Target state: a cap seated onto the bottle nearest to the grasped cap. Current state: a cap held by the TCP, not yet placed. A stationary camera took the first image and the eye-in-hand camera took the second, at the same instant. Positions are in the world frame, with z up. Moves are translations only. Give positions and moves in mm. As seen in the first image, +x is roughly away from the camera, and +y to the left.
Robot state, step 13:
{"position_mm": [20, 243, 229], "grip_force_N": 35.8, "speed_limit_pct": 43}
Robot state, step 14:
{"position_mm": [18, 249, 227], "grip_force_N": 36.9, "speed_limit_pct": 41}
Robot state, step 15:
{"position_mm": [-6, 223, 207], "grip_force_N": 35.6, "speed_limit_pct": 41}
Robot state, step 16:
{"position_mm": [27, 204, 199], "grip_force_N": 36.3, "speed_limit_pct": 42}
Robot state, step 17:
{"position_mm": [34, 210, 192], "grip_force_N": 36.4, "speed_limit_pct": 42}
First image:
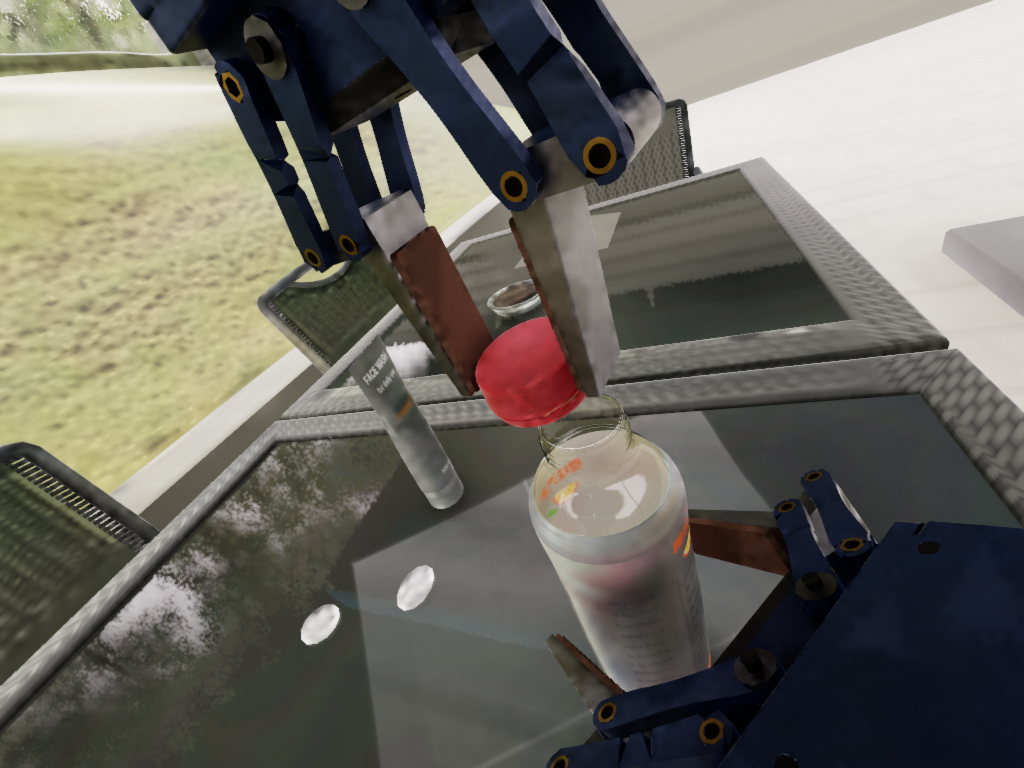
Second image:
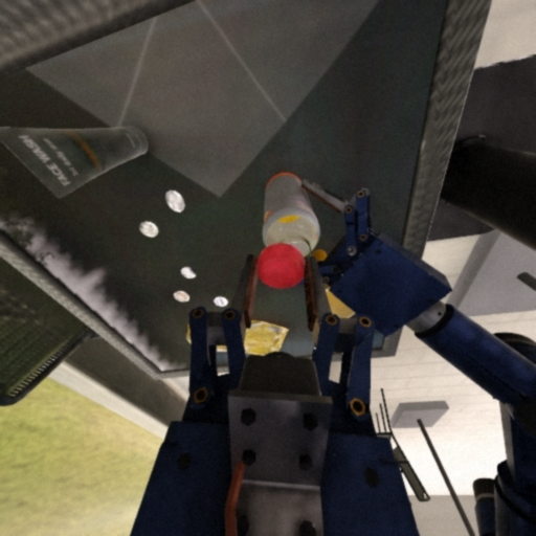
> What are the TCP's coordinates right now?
[34, 210, 192]
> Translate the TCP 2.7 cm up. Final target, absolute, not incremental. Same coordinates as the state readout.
[34, 210, 219]
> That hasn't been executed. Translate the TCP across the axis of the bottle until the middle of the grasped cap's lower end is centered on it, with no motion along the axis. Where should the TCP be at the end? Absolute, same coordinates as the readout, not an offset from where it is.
[24, 202, 192]
